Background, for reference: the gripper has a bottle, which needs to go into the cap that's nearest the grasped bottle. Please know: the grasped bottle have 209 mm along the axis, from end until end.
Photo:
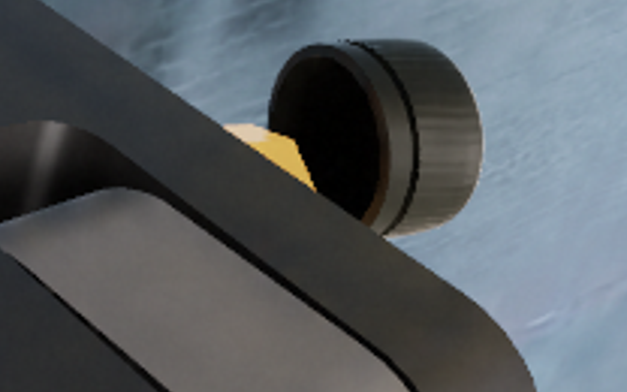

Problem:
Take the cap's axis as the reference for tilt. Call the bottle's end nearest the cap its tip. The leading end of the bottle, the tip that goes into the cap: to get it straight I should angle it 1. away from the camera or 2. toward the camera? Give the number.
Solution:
2
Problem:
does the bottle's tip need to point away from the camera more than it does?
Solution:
no
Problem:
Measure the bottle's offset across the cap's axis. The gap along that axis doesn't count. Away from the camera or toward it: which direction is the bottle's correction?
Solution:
Toward the camera.
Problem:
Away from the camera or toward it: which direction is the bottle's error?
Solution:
Away from the camera.
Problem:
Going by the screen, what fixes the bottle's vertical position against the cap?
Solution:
Bring it higher
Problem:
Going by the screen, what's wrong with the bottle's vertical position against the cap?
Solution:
It's low
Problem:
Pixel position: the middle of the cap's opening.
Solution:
[322, 143]
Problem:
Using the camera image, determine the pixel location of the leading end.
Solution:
[262, 206]
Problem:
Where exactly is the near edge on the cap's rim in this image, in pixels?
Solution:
[379, 134]
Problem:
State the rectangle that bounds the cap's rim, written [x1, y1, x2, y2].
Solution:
[271, 56, 380, 231]
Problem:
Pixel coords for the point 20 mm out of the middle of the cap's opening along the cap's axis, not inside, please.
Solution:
[201, 157]
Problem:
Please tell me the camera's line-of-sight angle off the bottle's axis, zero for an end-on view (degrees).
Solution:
50.7°
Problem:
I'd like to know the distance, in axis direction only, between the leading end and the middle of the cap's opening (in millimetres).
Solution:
7.5 mm
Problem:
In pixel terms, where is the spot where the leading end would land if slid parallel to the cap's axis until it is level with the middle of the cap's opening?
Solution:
[305, 200]
